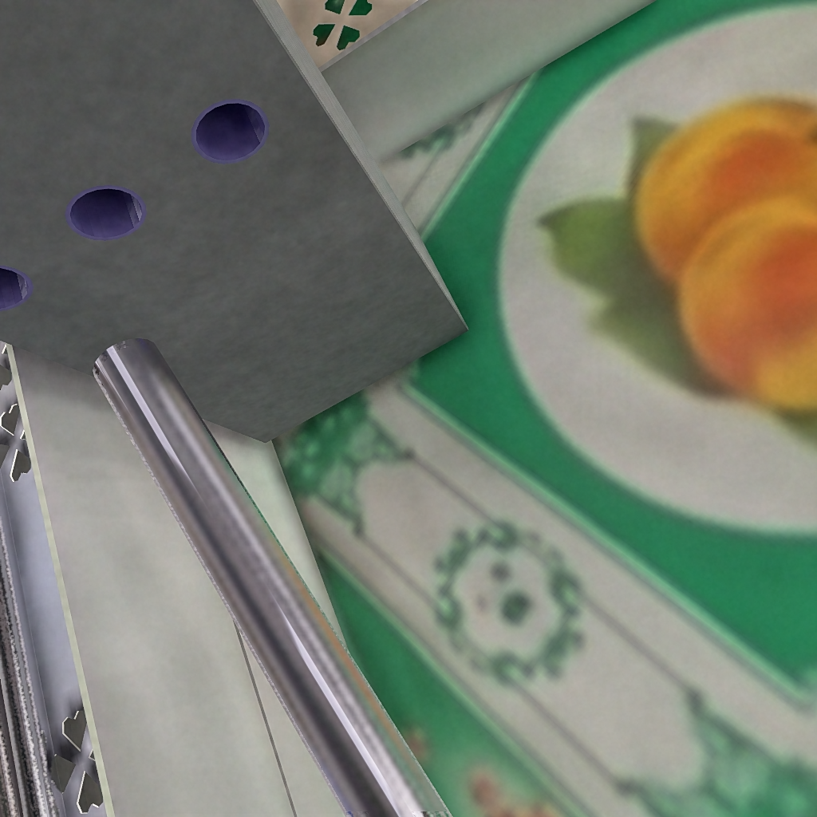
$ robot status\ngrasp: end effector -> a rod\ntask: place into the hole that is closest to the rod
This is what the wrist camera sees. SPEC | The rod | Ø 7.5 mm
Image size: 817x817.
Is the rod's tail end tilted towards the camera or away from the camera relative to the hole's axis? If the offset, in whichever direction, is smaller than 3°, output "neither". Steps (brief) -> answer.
If it were straight, the rod would be seen about 58° from end-on
It's seen about 54° from end-on
Its tail end leans 58 - 54 = 4° towards the camera, so its leading end points away from the camera
=> towards
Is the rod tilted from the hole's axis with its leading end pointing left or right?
left
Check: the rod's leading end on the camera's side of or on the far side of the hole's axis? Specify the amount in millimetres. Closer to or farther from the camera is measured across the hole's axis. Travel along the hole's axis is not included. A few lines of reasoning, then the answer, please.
Leading end at (126, 361), hole at (107, 214)
Gap along the axis ≈ 24.6 mm
Pushed straight in, it lands at (79, 203)
Its miss has a component of 15.2 px towards the camera
Scale that way ≈ 5.7 px/mm
Offset = 15.2 / 5.7 = 2.7 mm
=> camera's side, 2.7 mm
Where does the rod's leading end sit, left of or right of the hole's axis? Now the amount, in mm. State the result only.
left, 2.8 mm
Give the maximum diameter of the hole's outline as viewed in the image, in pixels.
72 px
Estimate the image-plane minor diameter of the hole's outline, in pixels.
48 px
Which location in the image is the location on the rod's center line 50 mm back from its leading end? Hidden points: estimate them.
(367, 763)
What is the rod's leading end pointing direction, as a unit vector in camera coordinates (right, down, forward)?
[-0.58, -0.74, 0.35]
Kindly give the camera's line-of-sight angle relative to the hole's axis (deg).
47°
